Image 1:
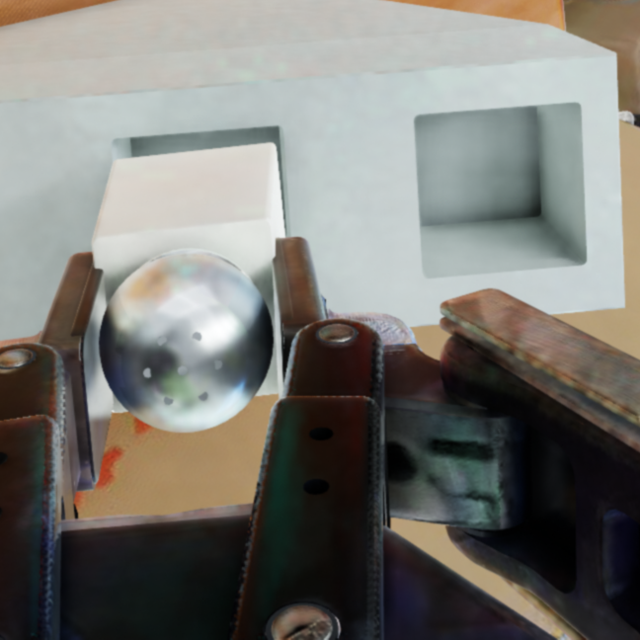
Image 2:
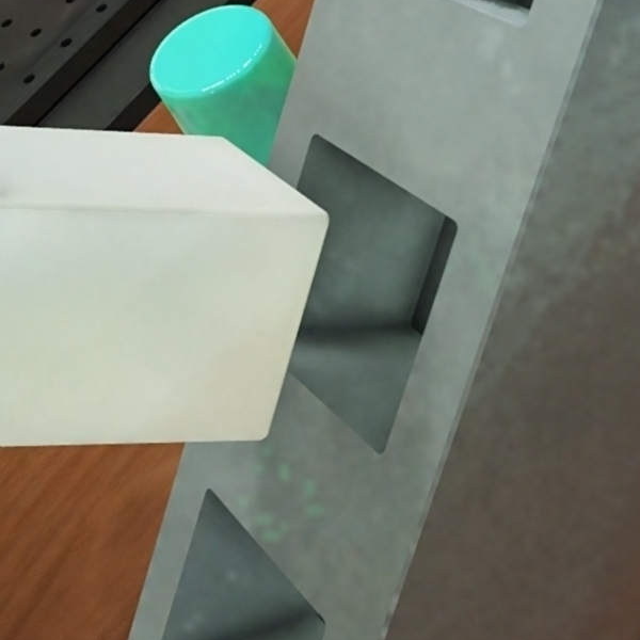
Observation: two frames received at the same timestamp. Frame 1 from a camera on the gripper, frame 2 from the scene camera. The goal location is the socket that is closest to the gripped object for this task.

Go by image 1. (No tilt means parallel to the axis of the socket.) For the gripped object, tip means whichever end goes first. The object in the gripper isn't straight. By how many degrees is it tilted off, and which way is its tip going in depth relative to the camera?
4°, tip away from the camera
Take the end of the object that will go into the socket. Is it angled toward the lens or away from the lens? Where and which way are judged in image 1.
Away from the lens
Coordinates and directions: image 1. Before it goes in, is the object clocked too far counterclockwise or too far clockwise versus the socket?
counterclockwise
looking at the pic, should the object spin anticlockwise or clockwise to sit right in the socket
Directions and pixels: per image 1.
clockwise
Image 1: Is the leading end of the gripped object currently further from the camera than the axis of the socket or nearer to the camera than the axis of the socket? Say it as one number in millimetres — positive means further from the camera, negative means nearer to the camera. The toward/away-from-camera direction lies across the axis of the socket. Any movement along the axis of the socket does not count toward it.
-2.3
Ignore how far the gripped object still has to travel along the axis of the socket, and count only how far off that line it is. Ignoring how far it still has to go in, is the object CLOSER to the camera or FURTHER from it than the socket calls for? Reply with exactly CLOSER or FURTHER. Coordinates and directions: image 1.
CLOSER
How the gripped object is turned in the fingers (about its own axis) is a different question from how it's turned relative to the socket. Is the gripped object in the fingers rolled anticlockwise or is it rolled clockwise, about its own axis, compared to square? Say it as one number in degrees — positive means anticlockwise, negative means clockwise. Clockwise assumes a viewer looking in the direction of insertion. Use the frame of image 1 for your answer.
+2
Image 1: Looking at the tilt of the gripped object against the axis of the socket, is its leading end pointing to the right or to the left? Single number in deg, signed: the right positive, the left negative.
+1
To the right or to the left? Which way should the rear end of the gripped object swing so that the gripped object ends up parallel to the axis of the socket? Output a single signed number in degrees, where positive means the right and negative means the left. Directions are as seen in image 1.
+1
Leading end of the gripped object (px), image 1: (202, 230)
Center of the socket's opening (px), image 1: (203, 215)
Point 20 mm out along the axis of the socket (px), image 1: (201, 244)
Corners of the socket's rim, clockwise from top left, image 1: (110, 138), (283, 125), (294, 290), (125, 305)
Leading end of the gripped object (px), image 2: (244, 279)
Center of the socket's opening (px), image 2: (345, 285)
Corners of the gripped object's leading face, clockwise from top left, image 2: (223, 135), (333, 214), (267, 442), (170, 333)
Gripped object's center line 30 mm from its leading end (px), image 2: (36, 276)
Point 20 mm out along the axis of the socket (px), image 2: (238, 289)
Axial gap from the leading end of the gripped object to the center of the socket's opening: 17.9 mm
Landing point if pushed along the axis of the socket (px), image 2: (339, 277)
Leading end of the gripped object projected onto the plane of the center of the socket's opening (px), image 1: (205, 206)
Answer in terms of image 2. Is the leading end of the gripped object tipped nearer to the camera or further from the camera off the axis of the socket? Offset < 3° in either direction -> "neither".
Nearer
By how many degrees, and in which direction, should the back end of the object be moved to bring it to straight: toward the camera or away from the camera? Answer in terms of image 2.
4°, toward the camera
